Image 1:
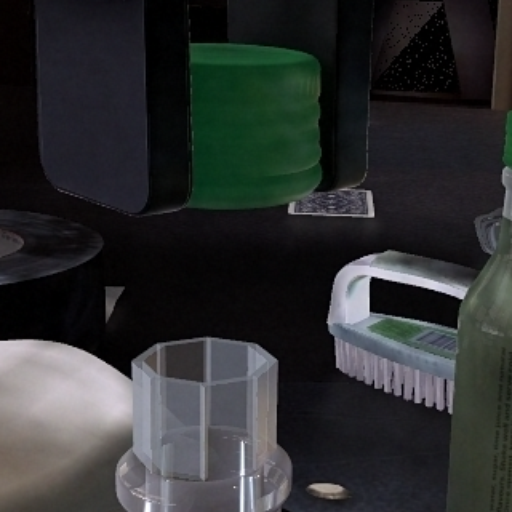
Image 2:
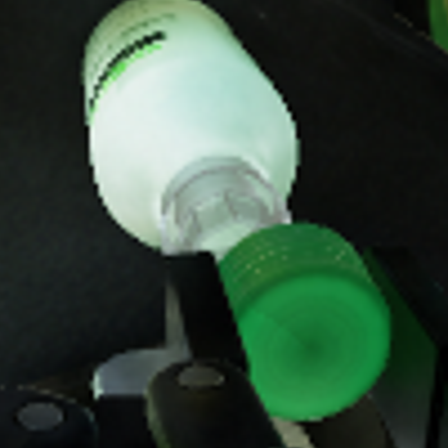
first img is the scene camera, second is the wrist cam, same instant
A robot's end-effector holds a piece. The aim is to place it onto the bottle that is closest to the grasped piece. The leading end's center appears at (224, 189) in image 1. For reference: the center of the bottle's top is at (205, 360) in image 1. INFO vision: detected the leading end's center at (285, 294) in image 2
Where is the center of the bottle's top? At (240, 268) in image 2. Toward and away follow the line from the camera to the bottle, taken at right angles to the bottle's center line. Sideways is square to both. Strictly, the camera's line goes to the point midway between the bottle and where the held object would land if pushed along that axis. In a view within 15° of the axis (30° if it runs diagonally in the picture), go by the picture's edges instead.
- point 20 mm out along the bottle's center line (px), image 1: (205, 225)
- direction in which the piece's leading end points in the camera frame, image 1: [-0.06, 0.95, 0.30]
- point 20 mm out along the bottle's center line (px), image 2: (259, 317)
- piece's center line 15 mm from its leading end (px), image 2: (305, 339)
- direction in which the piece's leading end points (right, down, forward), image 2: [-0.04, -0.33, 0.94]
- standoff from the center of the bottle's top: 27 mm
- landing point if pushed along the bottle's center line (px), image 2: (256, 231)
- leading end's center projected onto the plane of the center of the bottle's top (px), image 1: (223, 378)

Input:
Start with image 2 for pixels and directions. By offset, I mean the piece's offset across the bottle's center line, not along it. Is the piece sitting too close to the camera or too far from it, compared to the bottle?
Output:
Too close
